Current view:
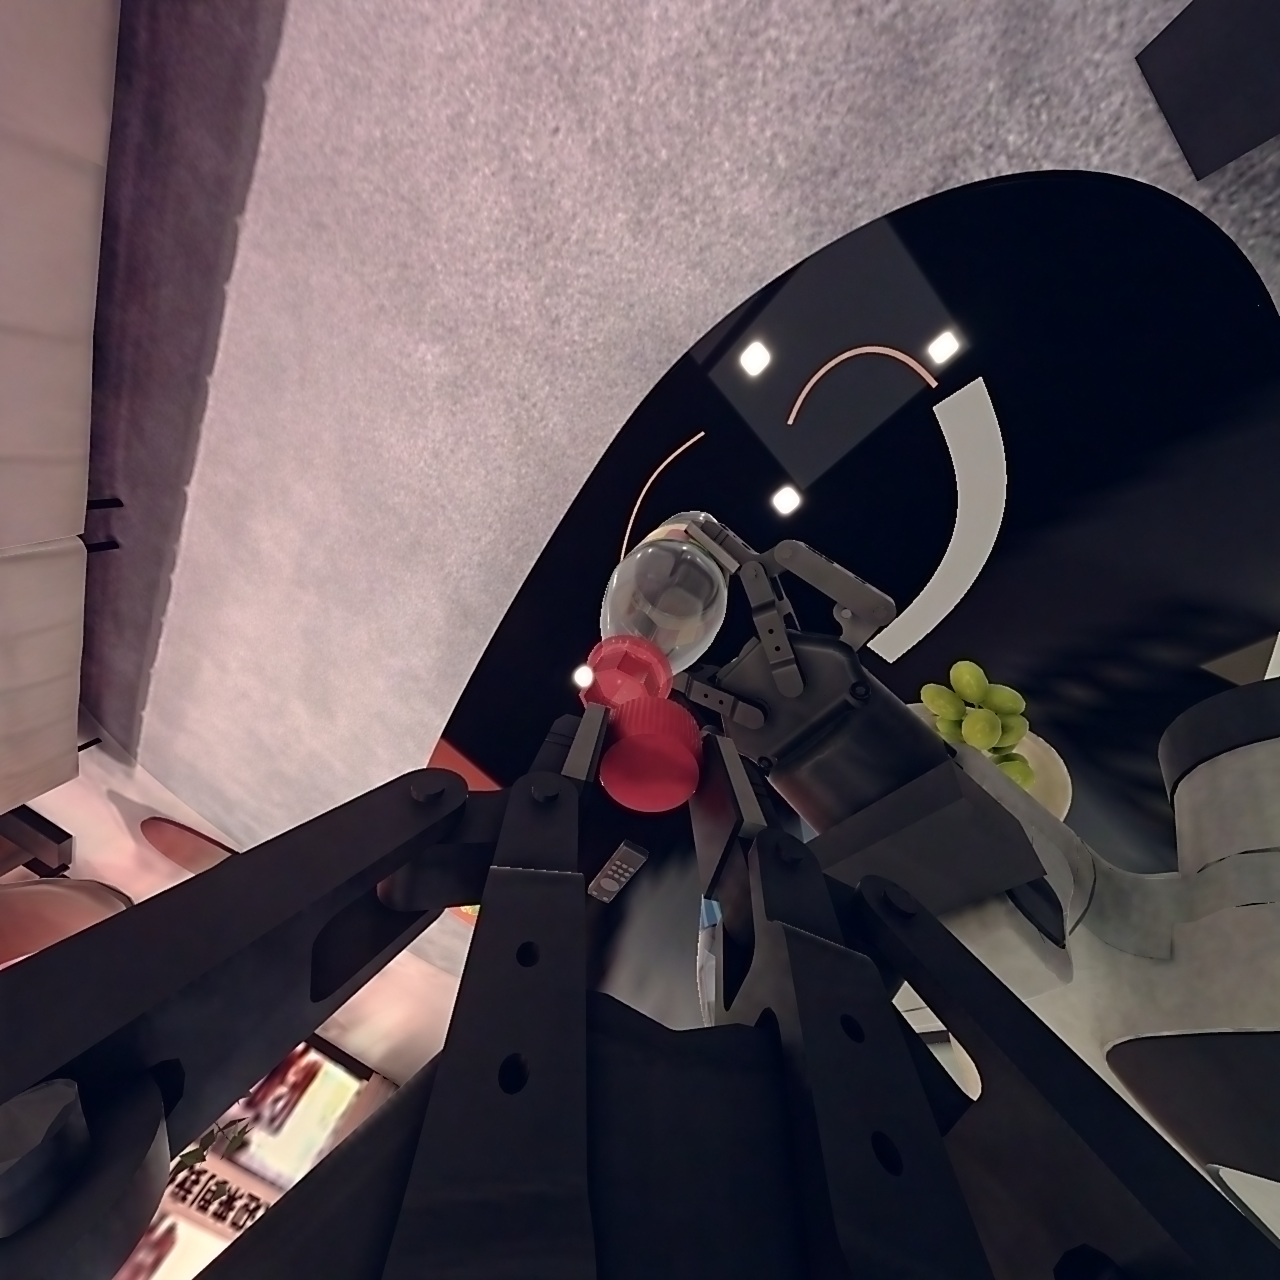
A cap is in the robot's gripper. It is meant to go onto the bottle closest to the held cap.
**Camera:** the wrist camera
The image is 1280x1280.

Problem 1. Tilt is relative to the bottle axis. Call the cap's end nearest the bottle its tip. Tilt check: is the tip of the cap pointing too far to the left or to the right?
left
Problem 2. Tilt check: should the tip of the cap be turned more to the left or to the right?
right
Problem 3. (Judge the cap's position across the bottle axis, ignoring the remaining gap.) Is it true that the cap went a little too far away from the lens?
Yes
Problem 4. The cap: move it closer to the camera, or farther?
Closer
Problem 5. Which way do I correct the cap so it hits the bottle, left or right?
left
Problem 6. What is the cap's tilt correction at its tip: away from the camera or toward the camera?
The tip needs 6° toward the camera.
